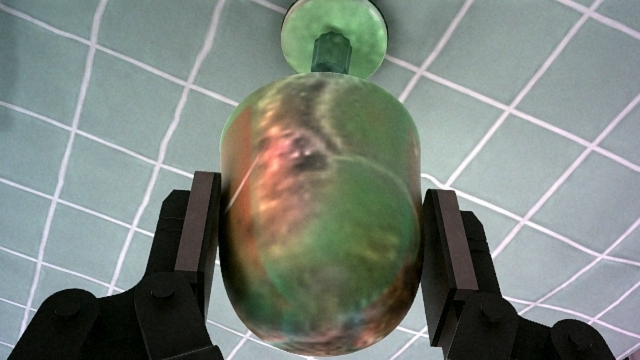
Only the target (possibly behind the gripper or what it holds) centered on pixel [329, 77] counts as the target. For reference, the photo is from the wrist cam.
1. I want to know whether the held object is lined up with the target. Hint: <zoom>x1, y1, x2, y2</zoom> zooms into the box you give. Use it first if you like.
<zoom>150, 0, 460, 310</zoom>
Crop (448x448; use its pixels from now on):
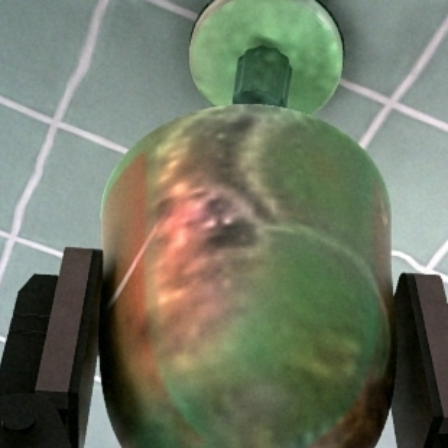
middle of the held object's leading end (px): (246, 221)
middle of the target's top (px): (258, 112)
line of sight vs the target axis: 33°
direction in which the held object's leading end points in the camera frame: [0.00, -0.68, 0.73]
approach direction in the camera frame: [0.09, -0.66, 0.75]
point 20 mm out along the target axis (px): (251, 162)
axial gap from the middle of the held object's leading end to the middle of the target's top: 36.1 mm
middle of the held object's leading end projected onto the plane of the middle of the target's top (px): (259, 124)
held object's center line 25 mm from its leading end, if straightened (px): (234, 303)

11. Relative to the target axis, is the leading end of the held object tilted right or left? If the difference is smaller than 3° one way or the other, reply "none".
left

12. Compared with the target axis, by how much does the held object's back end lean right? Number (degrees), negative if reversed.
5

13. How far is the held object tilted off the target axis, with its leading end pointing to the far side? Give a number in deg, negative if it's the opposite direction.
-1

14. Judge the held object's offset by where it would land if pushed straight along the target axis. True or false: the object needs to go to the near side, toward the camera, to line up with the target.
True

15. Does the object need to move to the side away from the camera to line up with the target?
No
